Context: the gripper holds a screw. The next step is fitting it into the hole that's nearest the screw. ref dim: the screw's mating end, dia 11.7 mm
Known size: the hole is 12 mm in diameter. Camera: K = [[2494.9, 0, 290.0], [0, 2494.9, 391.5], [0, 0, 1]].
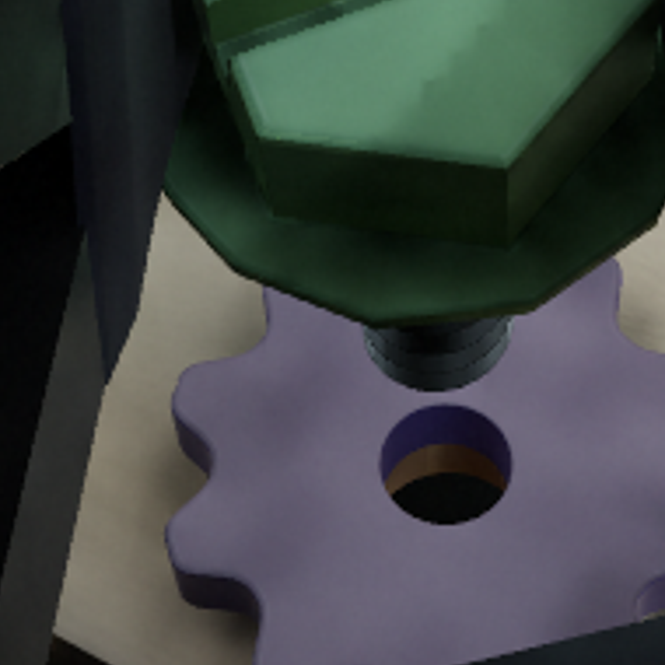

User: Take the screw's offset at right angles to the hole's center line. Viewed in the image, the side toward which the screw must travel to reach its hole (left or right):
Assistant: Right
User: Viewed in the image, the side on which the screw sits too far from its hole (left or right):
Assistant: Left
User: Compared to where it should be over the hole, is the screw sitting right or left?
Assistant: left
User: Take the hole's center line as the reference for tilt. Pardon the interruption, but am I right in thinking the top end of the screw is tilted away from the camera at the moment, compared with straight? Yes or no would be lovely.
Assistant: No
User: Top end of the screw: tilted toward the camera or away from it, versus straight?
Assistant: Toward
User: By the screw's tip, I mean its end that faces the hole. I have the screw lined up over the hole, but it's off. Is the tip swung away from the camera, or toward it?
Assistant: Away from the camera.
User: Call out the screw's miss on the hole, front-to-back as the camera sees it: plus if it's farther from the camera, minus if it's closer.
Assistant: -4.1 mm
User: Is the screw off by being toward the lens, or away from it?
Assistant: Toward the lens, 4.1 mm.
